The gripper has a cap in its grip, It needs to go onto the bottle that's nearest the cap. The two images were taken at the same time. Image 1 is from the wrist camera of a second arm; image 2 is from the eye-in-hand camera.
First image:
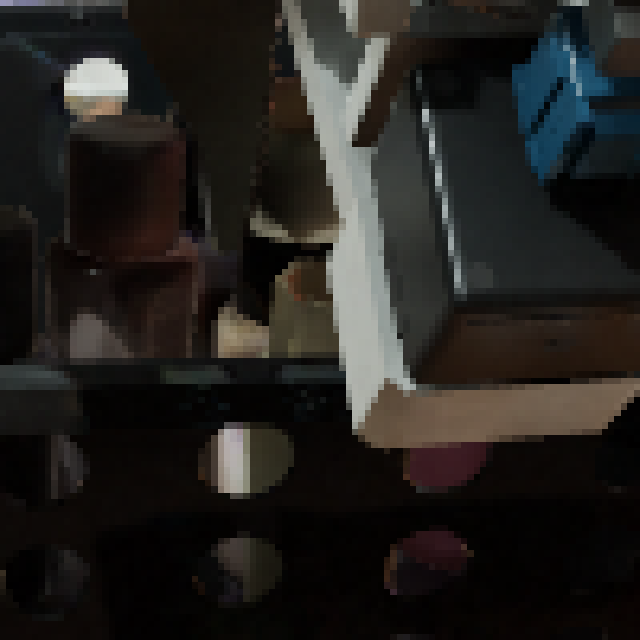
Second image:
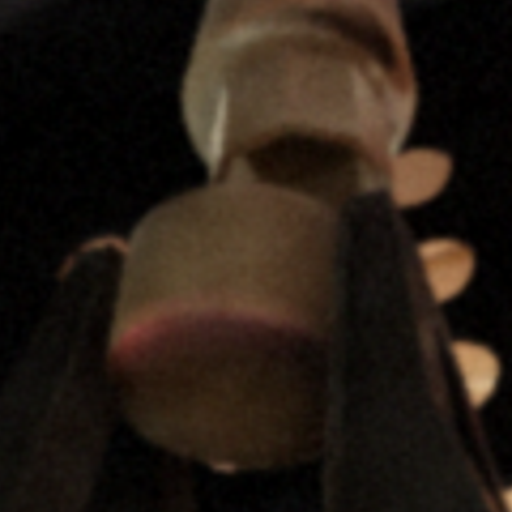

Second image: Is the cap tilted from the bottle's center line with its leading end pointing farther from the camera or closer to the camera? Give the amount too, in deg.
3 degrees closer
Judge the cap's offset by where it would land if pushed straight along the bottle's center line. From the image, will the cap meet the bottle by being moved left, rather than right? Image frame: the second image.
No
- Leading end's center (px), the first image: [315, 211]
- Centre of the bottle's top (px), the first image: [341, 283]
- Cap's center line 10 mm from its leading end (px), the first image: [316, 157]
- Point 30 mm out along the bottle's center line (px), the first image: [358, 119]
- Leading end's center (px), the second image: [250, 267]
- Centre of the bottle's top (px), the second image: [299, 198]
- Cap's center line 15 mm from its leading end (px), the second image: [237, 366]
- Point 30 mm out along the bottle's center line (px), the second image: [301, 377]
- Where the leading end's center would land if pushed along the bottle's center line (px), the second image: [252, 198]
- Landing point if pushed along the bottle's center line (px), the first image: [308, 279]
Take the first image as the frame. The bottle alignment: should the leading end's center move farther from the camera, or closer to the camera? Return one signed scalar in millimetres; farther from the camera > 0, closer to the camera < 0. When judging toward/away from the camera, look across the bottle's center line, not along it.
-0.4
